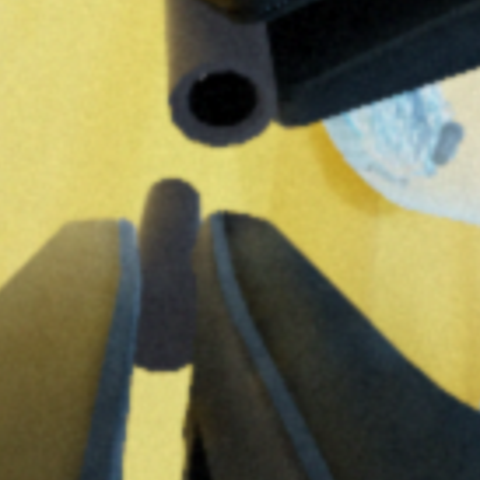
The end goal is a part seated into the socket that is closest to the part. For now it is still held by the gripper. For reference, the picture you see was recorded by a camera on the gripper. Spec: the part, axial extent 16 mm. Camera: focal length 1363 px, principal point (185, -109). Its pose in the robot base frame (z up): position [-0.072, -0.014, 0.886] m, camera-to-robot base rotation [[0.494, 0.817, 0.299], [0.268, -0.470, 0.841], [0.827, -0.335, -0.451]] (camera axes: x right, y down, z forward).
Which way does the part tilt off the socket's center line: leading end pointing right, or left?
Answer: Right
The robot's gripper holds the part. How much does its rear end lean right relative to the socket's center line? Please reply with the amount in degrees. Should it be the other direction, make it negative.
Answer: -4
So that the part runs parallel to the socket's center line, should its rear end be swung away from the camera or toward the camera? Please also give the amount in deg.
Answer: Away, 9°
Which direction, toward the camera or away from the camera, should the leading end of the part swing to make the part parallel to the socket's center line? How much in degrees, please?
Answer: Toward, 9°
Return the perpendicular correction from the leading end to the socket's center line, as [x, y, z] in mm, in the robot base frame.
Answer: [-5.3, 1.2, 7.6]
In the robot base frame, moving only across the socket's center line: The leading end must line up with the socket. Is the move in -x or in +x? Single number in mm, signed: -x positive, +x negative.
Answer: +5.3
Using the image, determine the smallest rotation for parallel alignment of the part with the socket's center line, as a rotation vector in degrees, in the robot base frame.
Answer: [1, 2, 9]
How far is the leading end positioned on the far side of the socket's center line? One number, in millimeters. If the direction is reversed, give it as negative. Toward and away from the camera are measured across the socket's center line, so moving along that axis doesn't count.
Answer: +8.3
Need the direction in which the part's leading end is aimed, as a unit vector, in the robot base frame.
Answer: [0.02, 0.96, -0.27]
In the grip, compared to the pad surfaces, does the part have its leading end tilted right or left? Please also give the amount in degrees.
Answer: Right, 3°
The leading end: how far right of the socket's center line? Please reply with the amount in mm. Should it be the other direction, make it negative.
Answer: -4.3
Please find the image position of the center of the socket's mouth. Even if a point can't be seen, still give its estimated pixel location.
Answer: (223, 104)
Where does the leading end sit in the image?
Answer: (172, 202)
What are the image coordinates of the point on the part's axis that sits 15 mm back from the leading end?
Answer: (160, 325)
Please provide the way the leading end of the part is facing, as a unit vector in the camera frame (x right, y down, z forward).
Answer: [0.05, -0.35, 0.94]
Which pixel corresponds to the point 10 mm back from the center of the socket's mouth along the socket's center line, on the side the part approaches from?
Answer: (230, 192)
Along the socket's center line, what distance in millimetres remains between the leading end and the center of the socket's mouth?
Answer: 1.4 mm
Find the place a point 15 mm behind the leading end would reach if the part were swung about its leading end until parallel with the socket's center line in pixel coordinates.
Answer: (176, 349)
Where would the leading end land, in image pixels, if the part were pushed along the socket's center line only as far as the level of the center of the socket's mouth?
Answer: (172, 190)
